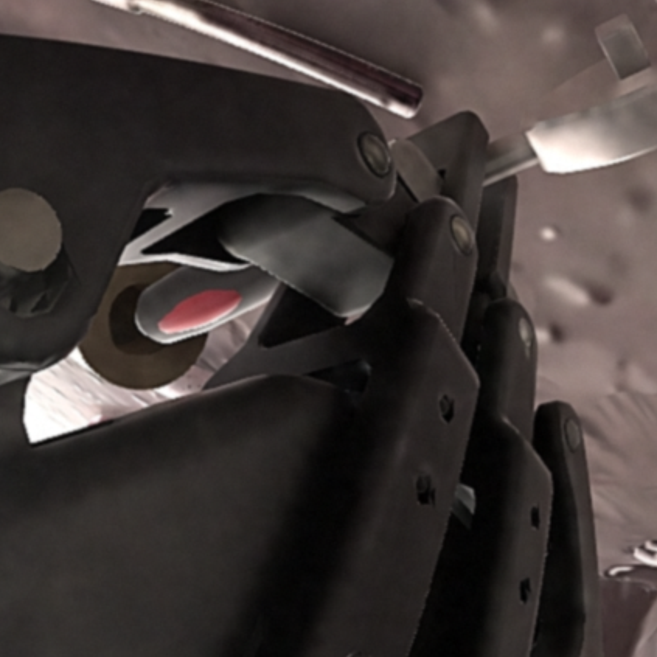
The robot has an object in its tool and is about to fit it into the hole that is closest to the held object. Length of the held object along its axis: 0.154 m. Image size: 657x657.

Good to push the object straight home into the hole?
Not yet. Swing the object's rear end 20 degrees down in the image and 16 degrees towards the camera, pivoting on its leading end. Then guide it straight in.
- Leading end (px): (148, 320)
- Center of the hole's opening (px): (143, 319)
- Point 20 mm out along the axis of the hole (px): (163, 322)
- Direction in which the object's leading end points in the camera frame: [-0.68, 0.30, 0.66]
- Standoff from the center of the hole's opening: 5.0 mm
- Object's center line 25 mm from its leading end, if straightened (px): (175, 324)
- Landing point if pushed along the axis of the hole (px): (144, 319)
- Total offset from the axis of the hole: 0.1 mm
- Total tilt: 25 degrees
